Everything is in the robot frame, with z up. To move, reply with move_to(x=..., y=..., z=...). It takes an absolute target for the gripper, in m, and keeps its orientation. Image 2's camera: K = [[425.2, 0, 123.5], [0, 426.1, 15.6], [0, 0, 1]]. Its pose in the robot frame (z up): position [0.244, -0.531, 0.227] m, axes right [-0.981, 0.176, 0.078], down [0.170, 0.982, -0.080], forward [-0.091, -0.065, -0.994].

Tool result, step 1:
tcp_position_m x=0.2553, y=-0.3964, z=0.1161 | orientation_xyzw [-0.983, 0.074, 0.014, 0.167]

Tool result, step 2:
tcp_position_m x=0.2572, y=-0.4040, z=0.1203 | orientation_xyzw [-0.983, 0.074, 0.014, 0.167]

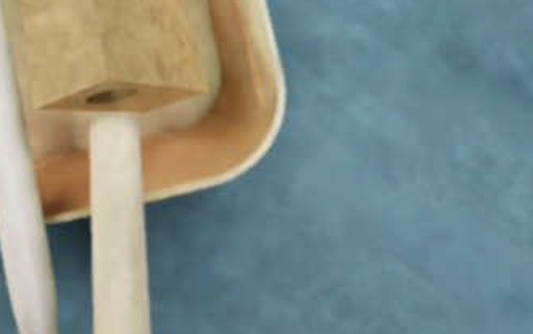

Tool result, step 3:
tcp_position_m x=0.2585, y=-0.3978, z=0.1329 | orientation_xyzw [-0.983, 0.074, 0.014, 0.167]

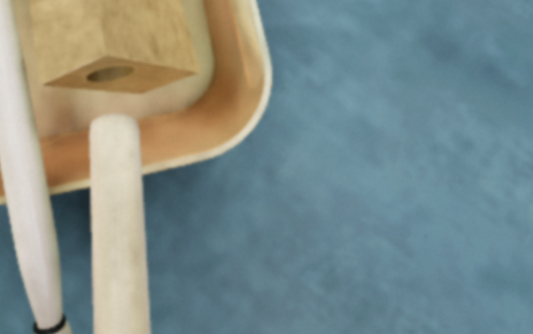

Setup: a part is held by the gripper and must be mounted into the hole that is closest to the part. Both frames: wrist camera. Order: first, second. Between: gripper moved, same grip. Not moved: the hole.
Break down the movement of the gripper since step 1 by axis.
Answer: x=0.0032, y=-0.0014, z=0.0168
